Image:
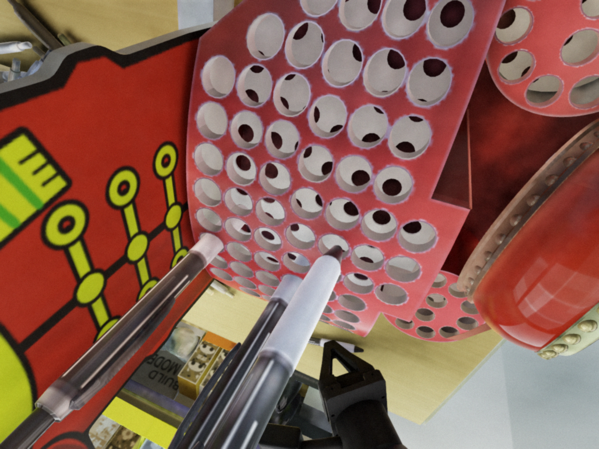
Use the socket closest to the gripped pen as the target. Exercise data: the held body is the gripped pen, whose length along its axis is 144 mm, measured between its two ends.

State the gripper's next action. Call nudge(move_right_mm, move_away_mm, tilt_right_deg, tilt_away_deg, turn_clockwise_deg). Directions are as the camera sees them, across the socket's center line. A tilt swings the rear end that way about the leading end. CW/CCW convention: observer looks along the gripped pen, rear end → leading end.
nudge(-2.1, 2.7, 3, 2, 0)
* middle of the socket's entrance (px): [333, 246]
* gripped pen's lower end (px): [338, 247]
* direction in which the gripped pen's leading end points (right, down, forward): [0.38, -0.50, 0.78]
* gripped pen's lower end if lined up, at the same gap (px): [331, 250]
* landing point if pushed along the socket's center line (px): [339, 244]
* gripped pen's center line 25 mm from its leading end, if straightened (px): [319, 291]
